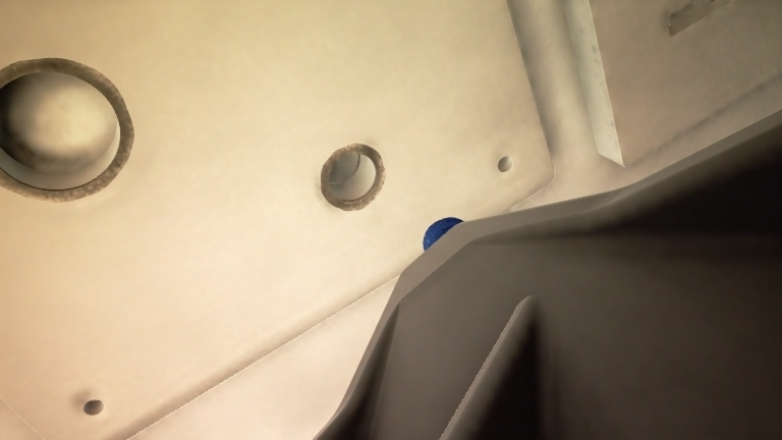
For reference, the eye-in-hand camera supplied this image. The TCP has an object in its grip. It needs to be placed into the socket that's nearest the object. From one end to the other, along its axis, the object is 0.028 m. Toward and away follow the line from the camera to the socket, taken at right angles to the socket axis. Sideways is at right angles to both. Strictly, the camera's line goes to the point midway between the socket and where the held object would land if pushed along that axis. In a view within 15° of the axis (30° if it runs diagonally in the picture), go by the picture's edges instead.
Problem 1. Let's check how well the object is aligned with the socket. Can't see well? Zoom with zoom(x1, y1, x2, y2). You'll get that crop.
zoom(300, 110, 500, 310)
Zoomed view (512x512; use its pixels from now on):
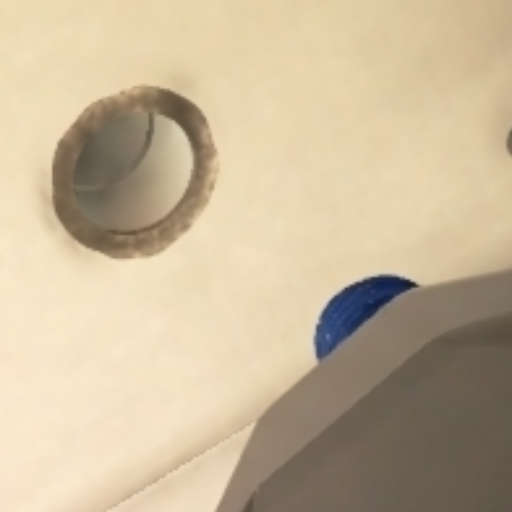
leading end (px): [378, 335]
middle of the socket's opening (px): [135, 174]
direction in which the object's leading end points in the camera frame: [-0.12, -0.29, 0.95]
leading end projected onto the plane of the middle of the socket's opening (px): [212, 176]

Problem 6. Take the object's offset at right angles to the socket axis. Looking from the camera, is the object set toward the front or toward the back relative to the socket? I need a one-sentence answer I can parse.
It is set toward the back.

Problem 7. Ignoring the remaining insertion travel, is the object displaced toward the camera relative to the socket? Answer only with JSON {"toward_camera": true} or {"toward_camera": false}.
{"toward_camera": false}

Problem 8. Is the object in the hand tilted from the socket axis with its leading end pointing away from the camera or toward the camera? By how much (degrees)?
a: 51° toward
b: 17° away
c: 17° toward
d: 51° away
b
